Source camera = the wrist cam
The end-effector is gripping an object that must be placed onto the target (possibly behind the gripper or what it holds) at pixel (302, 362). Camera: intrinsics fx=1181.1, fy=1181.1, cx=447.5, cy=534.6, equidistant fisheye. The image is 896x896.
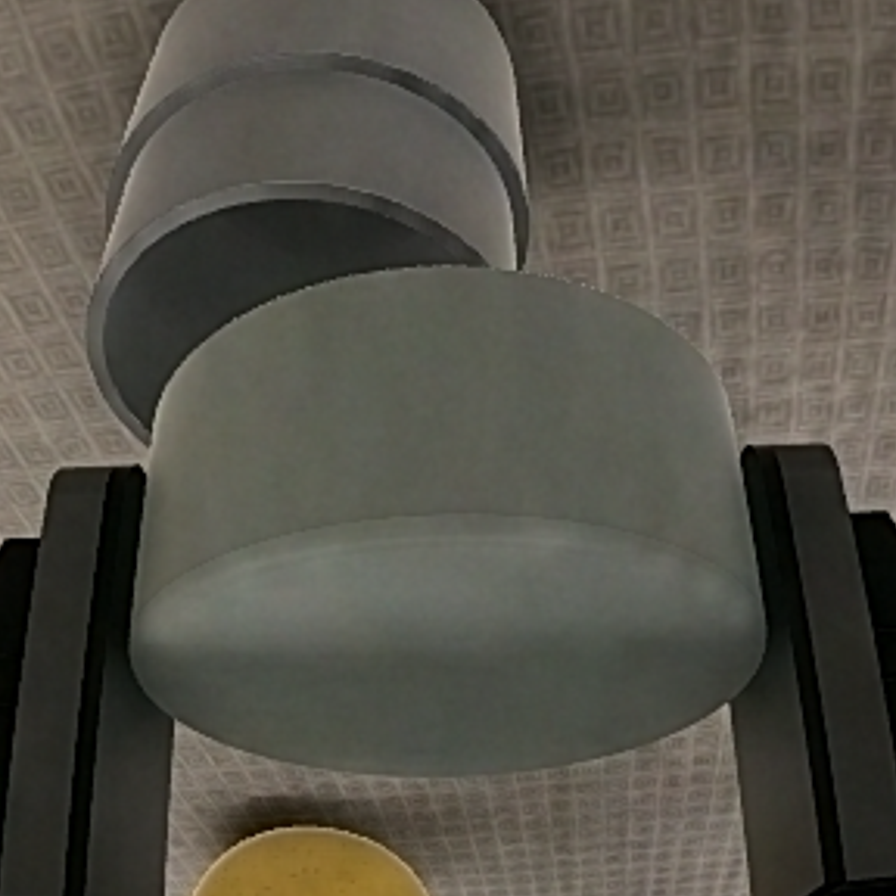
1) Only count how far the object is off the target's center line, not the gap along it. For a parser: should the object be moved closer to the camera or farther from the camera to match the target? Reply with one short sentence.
It should be moved farther from the camera.
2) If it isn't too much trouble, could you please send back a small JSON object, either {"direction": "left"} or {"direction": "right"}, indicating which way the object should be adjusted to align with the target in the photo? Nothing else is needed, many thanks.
{"direction": "left"}
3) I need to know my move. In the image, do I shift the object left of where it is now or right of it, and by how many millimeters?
Left of it, 13.8 mm
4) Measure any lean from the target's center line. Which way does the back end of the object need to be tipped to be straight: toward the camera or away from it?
The back end needs to be tipped toward the camera.
